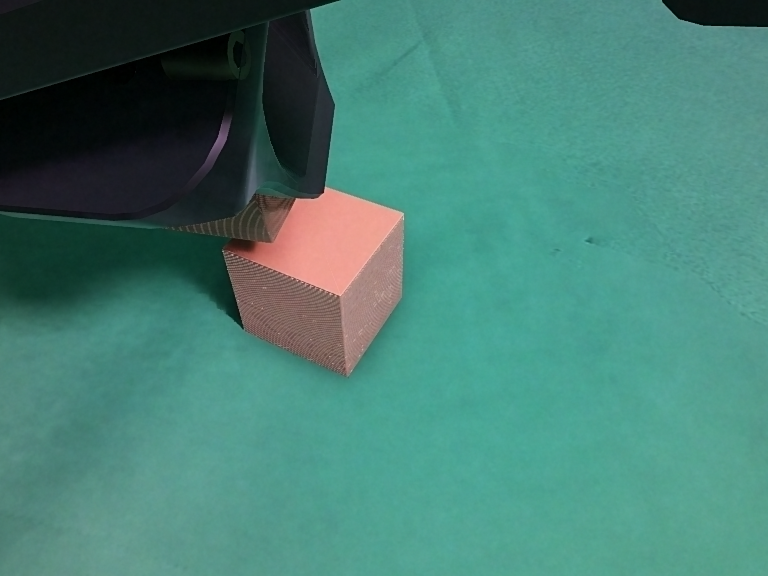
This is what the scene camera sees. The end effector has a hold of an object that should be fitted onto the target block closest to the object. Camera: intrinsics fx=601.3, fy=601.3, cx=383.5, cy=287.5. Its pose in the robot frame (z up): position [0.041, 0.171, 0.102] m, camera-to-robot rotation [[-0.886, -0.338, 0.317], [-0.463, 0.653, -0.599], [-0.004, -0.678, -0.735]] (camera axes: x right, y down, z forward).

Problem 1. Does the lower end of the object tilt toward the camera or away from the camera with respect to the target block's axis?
away

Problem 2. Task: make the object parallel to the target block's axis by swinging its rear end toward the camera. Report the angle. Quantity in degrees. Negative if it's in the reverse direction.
-2.4

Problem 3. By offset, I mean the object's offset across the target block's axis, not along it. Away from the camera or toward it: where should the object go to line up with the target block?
Toward it

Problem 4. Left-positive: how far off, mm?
15.8 mm

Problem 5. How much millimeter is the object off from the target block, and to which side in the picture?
15.8 mm to the left

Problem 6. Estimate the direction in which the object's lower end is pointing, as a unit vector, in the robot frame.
[-0.07, -0.11, -0.99]

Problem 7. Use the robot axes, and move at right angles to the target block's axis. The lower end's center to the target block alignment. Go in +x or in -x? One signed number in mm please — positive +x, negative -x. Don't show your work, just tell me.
-17.1

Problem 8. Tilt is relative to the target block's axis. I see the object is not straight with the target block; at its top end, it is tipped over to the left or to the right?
It is tipped to the left.

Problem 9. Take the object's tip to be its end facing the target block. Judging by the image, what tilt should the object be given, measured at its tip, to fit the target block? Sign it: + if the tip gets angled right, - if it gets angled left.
-7.1°

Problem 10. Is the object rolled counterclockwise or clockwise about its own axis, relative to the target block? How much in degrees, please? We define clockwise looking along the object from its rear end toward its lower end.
counterclockwise, 11.8 deg

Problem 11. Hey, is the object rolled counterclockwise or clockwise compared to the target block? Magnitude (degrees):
counterclockwise, 11.8 deg

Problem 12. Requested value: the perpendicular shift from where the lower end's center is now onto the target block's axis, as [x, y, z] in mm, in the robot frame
[-17.1, -4.4, 0.0]

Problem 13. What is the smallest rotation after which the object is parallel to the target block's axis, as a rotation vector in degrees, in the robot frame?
[6, -4, 0]

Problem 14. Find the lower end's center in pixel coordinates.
(235, 187)

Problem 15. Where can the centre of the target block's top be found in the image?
(315, 229)

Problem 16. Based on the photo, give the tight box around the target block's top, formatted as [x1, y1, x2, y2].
[219, 175, 405, 296]

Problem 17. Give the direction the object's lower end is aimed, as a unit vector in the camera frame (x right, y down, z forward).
[0.12, 0.62, 0.78]

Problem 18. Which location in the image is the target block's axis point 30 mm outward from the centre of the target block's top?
(301, 111)

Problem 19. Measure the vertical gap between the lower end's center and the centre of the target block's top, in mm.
9.0 mm

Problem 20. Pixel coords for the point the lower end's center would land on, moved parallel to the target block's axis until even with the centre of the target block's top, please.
(242, 218)
